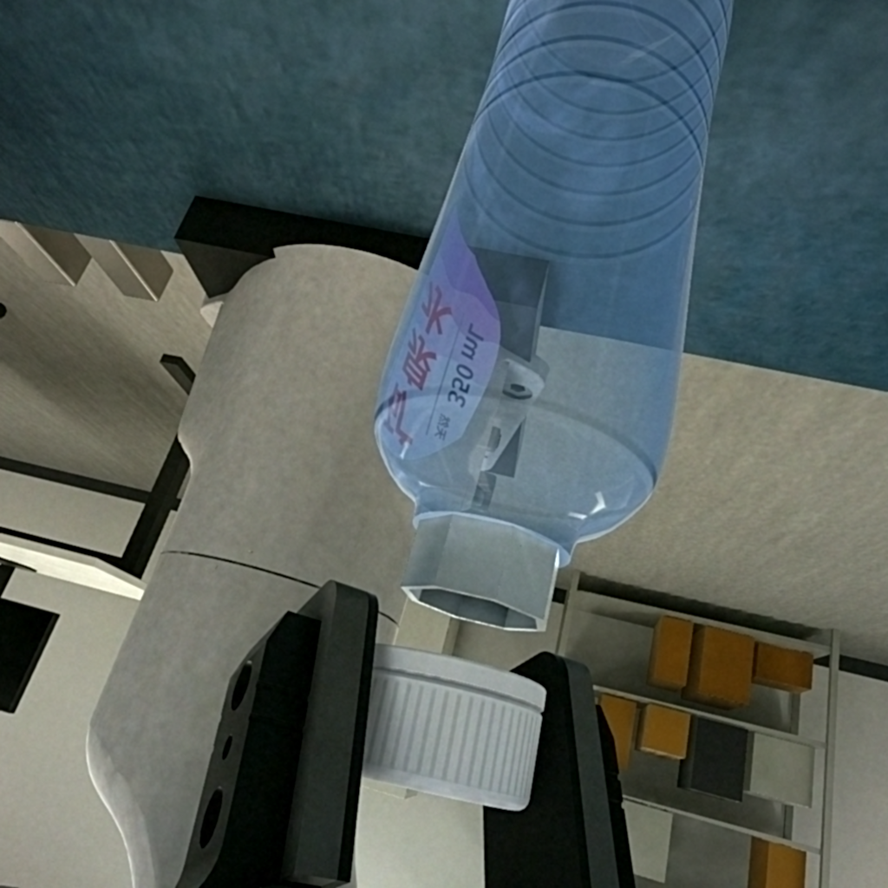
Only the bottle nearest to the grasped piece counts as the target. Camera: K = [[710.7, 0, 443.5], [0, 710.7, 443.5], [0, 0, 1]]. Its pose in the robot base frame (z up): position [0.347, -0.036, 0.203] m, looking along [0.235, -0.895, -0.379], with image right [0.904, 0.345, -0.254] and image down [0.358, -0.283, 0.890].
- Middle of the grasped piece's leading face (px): [440, 669]
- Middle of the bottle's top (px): [473, 609]
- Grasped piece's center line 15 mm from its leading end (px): [420, 772]
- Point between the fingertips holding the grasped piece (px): [435, 681]
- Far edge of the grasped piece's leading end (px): [439, 680]
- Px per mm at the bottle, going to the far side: 1.0
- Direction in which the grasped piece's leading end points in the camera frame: [0.20, -0.89, 0.41]
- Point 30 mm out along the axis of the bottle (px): [430, 788]
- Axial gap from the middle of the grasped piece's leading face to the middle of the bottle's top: 12.6 mm
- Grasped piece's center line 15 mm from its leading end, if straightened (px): [415, 771]
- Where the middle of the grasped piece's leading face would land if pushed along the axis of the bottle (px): [460, 590]

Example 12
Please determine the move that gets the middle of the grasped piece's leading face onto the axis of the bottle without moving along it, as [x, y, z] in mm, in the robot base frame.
[7.3, -11.5, 0.0]

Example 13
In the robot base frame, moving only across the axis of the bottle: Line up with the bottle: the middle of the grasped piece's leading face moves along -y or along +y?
-y

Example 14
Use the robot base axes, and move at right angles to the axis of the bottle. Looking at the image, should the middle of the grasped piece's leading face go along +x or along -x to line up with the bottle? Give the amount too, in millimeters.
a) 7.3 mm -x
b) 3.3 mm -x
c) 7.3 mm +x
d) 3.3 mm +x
c

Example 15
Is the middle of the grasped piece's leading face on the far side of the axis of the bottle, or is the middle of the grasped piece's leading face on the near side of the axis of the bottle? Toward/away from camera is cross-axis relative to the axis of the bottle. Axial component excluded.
Near side

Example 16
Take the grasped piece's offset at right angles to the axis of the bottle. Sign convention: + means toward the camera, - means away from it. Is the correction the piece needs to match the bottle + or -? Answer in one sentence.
The correction is -.

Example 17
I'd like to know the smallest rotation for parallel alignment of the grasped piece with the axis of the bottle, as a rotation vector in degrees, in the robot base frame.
[3, -2, 0]

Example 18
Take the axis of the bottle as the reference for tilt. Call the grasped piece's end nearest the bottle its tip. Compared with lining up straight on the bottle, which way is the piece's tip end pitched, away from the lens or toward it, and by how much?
Away from the lens, 1.7°

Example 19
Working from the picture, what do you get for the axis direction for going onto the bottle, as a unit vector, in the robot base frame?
[0.00, 0.00, -1.00]
